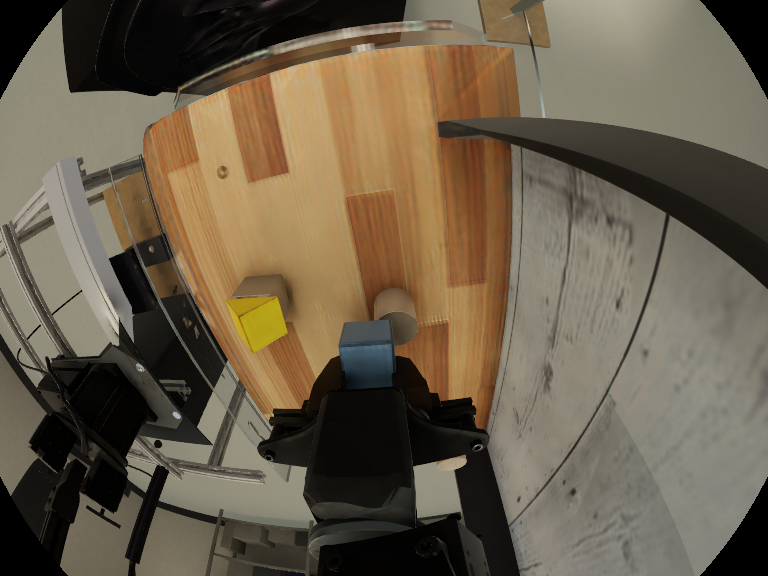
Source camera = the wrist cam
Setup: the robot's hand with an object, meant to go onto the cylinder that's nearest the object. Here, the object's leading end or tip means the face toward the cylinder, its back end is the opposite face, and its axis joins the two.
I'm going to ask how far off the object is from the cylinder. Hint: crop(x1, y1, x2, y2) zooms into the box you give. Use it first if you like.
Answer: crop(270, 270, 430, 430)
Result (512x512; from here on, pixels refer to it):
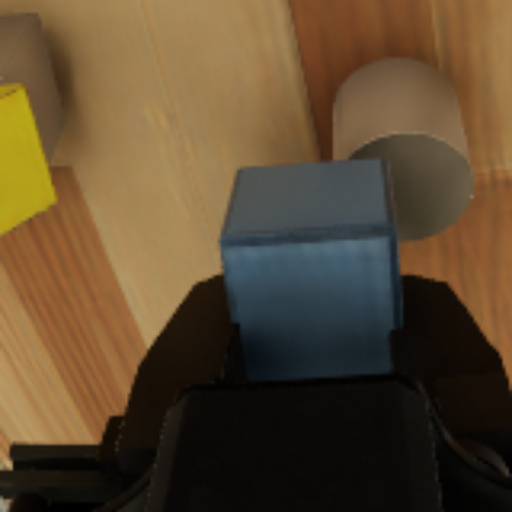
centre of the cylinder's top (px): (404, 190)
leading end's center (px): (325, 300)
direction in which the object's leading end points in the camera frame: [-0.03, -0.30, 0.95]
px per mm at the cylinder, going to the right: 5.0
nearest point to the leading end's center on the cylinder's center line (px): (411, 248)
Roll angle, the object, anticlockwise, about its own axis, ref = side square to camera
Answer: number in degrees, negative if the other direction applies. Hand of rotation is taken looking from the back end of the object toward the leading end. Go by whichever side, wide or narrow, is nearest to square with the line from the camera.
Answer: 6
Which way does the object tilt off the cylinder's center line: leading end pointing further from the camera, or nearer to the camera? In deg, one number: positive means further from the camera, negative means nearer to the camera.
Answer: 13
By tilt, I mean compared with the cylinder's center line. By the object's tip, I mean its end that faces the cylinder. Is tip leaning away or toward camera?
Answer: away
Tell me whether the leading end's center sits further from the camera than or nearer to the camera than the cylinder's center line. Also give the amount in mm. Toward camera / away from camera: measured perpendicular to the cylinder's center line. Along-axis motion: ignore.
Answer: further, 12.6 mm
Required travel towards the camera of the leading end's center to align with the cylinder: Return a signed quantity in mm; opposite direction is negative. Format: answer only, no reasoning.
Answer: 12.6
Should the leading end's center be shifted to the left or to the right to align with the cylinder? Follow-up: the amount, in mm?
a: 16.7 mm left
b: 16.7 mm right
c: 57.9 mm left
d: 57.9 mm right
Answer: b
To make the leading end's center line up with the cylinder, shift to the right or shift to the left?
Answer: right
